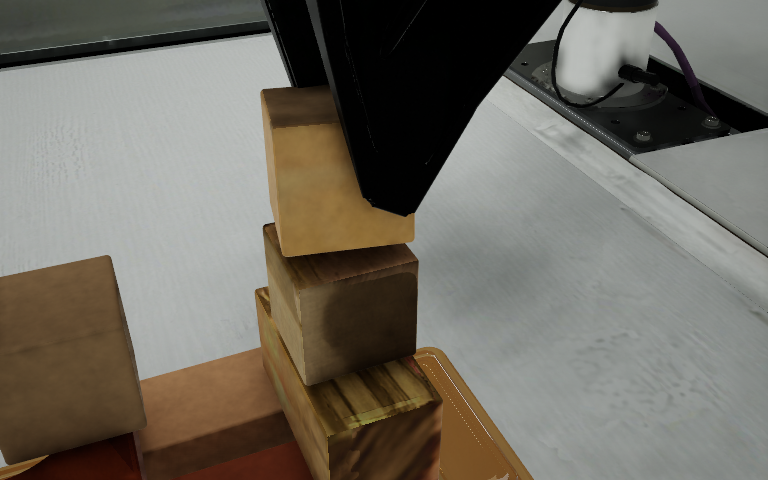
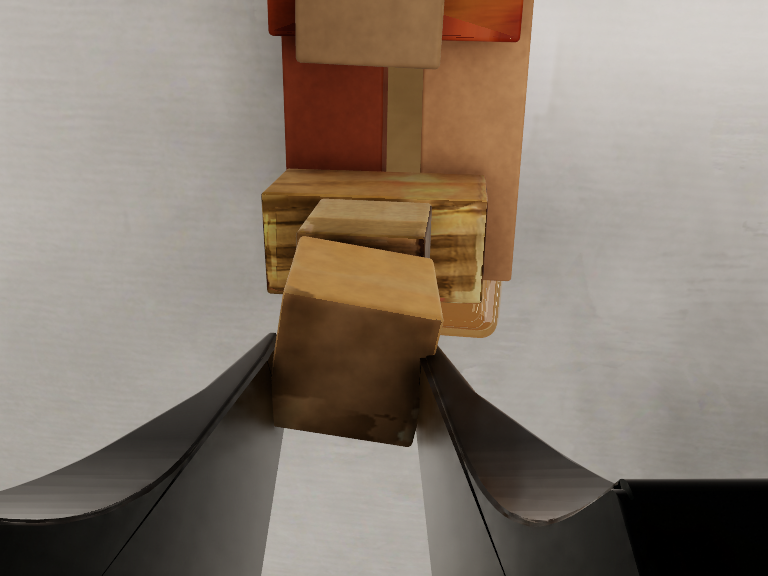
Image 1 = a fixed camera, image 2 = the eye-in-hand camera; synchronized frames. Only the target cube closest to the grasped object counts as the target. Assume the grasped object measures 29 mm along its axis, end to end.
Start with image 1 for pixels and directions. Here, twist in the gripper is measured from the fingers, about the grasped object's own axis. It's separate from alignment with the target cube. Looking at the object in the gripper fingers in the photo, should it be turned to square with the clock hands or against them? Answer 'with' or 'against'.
against

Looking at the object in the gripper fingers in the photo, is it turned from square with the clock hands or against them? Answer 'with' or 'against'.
with

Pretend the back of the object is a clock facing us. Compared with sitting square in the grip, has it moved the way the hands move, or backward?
It has moved the way the hands move, 11°.

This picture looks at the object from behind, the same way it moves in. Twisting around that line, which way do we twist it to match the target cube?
Counterclockwise.

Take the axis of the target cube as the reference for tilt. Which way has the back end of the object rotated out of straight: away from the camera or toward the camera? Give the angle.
Away from the camera, 7°
